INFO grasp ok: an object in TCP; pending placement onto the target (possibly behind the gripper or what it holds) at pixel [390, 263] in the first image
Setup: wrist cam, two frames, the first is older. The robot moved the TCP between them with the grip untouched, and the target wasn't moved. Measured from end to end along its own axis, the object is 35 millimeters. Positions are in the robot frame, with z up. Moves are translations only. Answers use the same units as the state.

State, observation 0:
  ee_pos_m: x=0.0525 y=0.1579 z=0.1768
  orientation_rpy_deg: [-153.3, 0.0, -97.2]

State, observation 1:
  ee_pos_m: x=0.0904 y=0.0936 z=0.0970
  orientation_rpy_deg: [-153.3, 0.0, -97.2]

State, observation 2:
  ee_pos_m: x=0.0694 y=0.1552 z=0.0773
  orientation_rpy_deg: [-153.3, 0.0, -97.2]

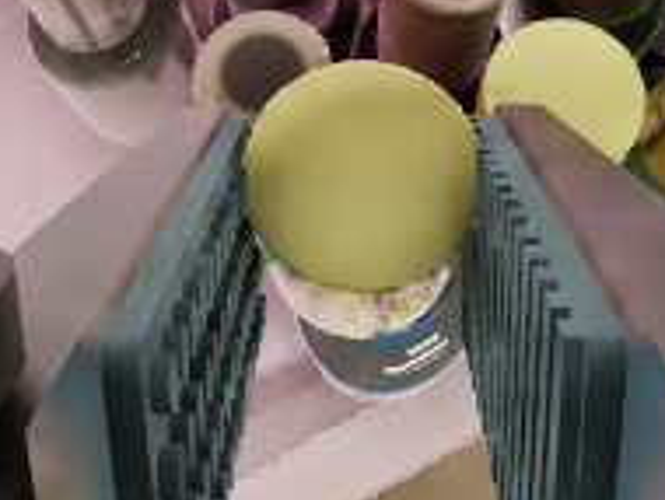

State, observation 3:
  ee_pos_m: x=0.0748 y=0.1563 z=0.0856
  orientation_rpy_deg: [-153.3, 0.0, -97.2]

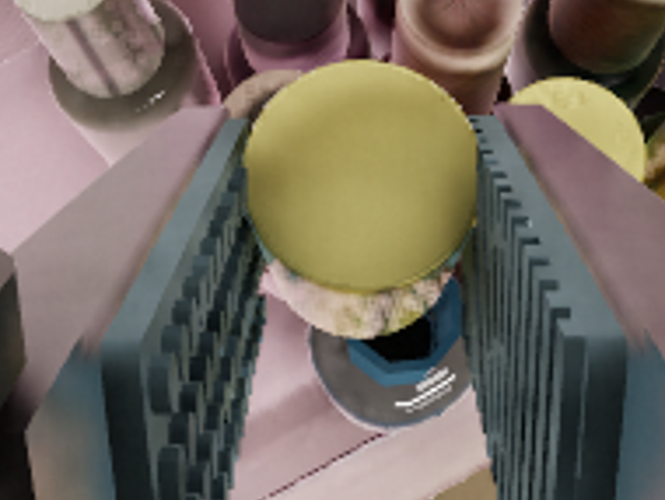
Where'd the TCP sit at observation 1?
x=0.0904 y=0.0936 z=0.0970
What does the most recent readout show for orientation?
[-153.3, 0.0, -97.2]
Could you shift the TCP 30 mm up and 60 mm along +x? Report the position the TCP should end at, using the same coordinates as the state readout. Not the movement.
x=0.1348 y=0.1563 z=0.1156
